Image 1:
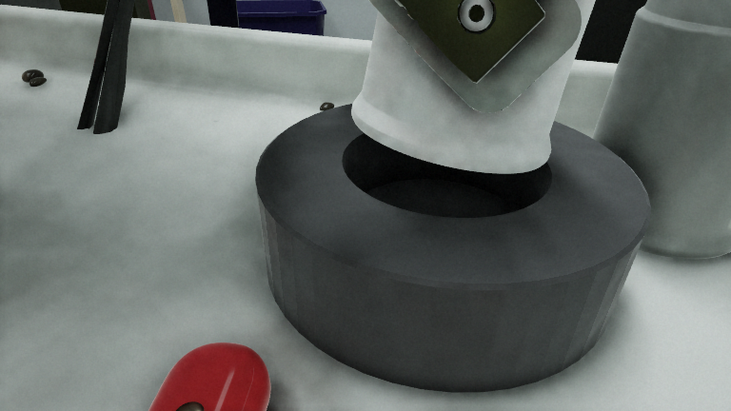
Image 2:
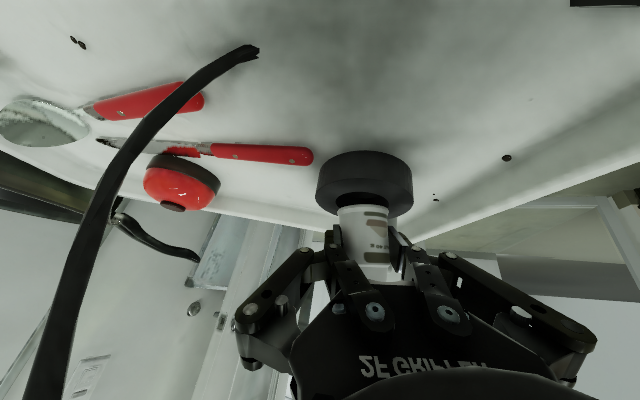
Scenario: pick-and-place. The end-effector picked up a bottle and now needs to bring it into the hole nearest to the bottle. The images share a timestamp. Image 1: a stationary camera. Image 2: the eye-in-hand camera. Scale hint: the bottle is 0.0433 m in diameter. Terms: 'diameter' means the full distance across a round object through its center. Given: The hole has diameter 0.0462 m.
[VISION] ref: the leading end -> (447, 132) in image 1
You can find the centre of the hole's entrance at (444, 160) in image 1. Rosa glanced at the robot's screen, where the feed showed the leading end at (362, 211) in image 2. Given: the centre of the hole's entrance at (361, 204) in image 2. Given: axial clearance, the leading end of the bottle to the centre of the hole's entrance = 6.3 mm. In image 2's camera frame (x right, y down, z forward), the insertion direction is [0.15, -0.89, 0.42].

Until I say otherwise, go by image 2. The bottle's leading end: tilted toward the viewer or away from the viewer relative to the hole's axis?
toward
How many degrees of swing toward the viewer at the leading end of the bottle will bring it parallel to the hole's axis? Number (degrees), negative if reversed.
-8.8
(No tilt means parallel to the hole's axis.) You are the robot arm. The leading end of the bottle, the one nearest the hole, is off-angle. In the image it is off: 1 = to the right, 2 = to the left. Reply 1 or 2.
2
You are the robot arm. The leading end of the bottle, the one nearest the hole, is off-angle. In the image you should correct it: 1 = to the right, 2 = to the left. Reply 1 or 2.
1
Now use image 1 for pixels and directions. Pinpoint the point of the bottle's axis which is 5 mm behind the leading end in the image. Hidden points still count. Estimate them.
(453, 110)
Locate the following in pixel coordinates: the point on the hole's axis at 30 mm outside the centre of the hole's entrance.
(461, 20)
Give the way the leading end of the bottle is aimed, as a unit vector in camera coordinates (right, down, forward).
[-0.17, 0.88, 0.45]
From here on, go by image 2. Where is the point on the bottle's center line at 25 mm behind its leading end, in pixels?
(363, 240)
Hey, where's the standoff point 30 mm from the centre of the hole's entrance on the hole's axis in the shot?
(359, 237)
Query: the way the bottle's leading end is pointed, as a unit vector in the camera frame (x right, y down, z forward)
[0.03, -0.95, 0.30]
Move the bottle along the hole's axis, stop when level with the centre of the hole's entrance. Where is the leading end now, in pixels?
(362, 204)
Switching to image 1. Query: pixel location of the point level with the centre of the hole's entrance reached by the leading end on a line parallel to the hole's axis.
(444, 158)
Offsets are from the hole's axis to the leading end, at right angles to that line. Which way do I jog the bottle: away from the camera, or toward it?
toward
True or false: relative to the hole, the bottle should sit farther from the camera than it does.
False
